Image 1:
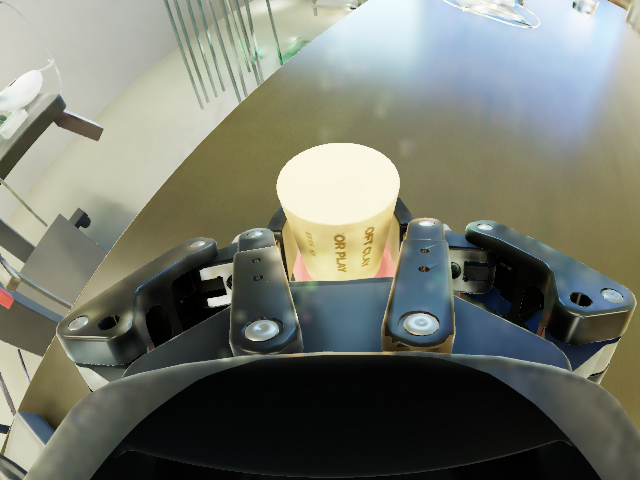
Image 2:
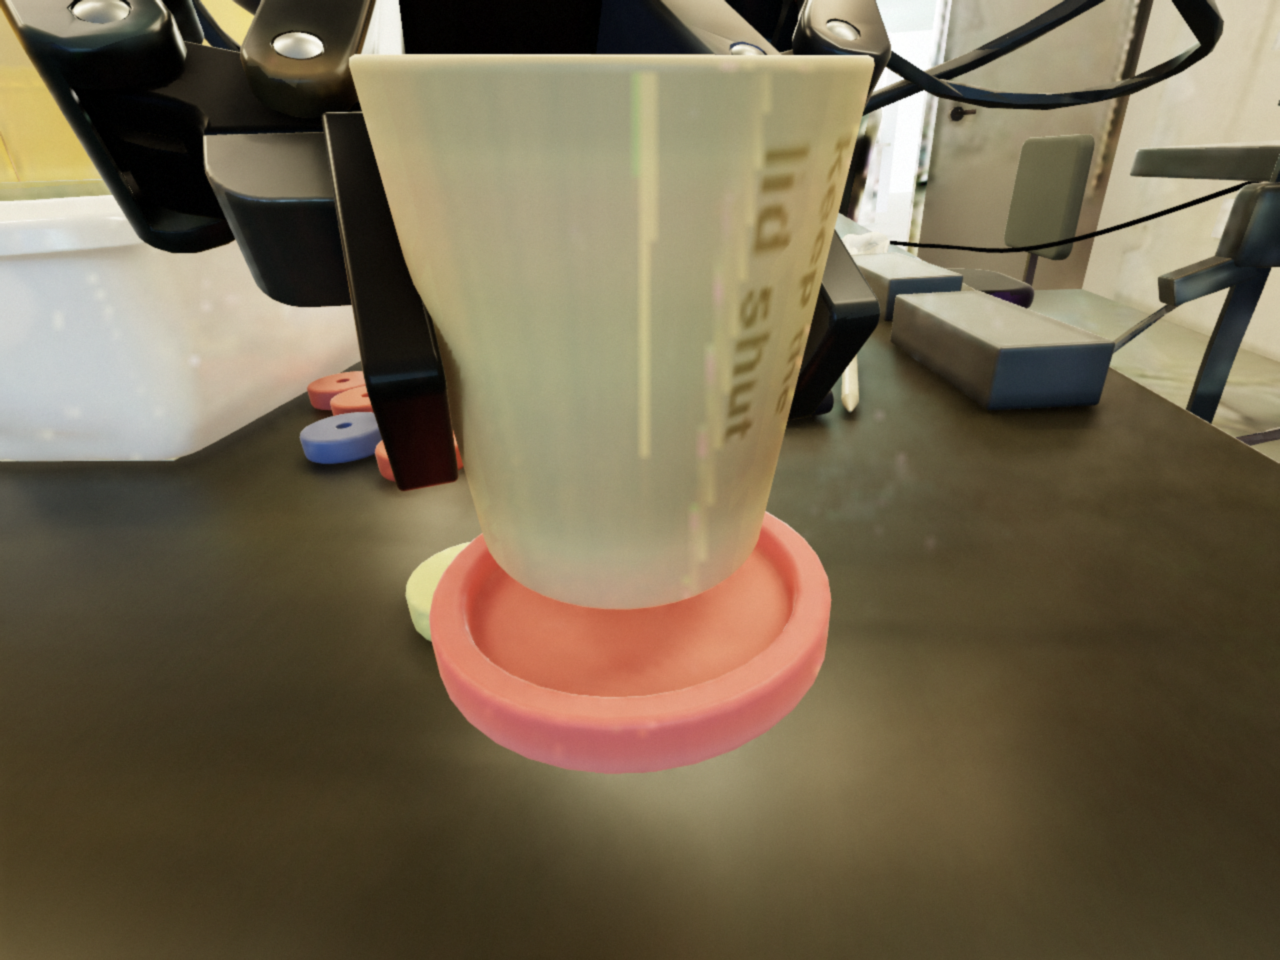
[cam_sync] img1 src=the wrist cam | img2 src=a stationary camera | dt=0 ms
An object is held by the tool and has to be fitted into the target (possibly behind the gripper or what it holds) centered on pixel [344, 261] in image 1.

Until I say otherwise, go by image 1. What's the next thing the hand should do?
Tilt the object's top 7.8° to the near side, pivoting on its bottom. Move the object 3 mm to the far side. Then guide it straight in.
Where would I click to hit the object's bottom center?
[343, 258]
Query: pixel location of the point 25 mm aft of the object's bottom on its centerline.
[340, 225]
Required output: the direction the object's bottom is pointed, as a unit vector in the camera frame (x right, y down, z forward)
[0.09, 0.62, 0.78]
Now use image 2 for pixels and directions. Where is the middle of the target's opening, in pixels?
[628, 572]
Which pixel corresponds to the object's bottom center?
[622, 513]
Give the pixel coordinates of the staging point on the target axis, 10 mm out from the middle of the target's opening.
[624, 509]
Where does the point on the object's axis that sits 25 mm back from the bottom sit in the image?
[619, 339]
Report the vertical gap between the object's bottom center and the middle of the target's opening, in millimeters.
8
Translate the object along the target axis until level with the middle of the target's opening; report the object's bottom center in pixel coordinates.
[626, 562]
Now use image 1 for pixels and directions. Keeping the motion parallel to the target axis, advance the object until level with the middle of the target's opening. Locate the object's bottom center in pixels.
[343, 265]
